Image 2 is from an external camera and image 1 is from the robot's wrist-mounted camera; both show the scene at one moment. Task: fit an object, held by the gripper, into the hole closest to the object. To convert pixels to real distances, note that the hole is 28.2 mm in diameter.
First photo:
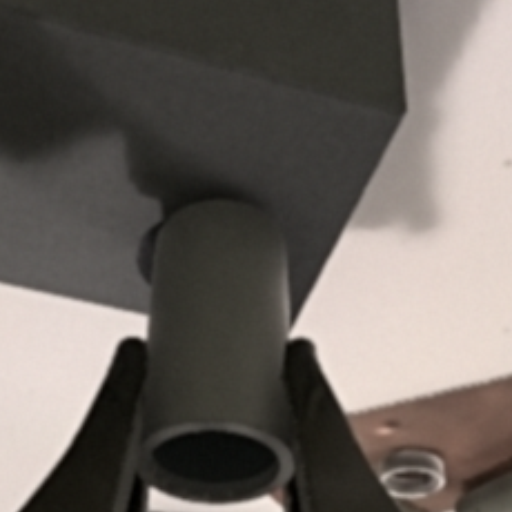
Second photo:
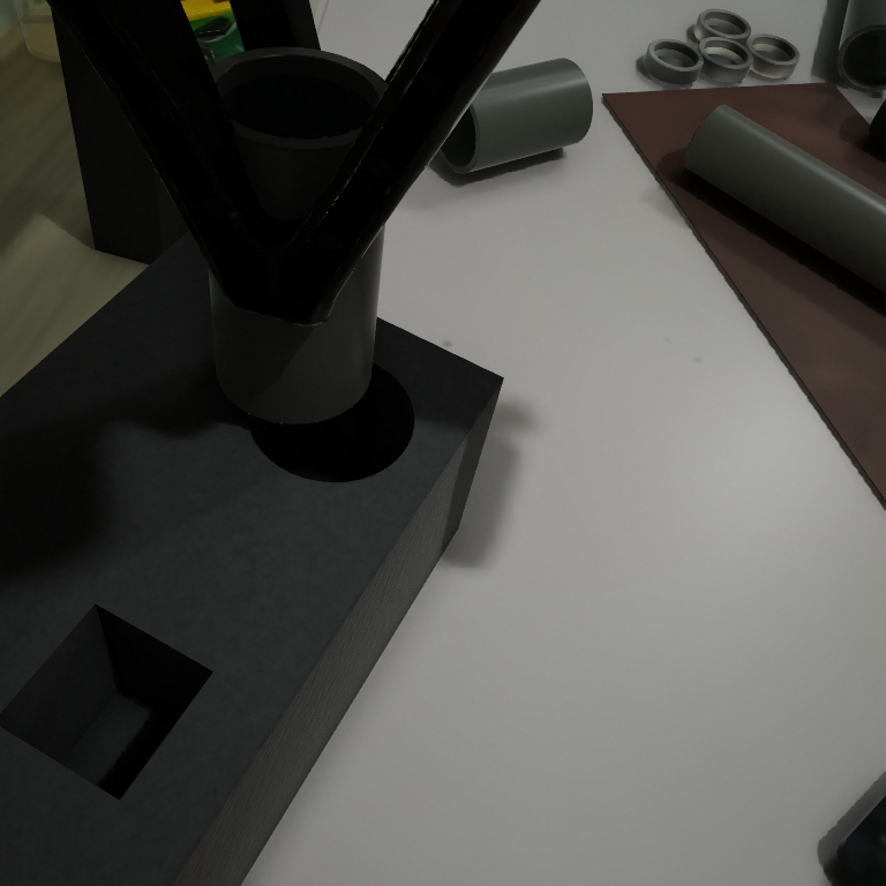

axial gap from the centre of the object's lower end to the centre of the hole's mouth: 3.5 mm
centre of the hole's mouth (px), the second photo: (331,413)
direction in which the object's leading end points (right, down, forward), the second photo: [-0.12, 0.66, 0.74]
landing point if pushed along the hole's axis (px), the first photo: (222,237)
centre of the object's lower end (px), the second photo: (294,369)

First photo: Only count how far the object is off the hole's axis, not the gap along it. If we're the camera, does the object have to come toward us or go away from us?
away from us

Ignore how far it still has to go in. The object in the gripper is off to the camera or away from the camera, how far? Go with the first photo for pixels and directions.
To the camera, 8.5 mm.
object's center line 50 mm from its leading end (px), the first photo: (214,465)
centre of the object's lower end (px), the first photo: (220,250)
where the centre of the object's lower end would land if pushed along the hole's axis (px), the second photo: (294,382)
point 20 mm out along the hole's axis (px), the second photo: (339,332)

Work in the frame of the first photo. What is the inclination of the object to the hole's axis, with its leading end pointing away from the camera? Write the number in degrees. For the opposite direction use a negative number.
3

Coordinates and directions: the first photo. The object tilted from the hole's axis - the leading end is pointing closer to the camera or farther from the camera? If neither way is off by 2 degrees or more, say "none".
farther
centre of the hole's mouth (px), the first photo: (201,264)

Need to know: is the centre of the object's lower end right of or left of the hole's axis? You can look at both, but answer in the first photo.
right

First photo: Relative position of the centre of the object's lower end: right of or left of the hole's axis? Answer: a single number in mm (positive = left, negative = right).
-3.5

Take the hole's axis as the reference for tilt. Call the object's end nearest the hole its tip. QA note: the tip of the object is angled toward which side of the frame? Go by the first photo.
Left
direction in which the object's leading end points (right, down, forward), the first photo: [0.03, -0.80, 0.60]
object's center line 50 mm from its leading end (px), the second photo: (297,95)

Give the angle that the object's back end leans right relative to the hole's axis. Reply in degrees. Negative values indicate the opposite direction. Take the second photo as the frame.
-1
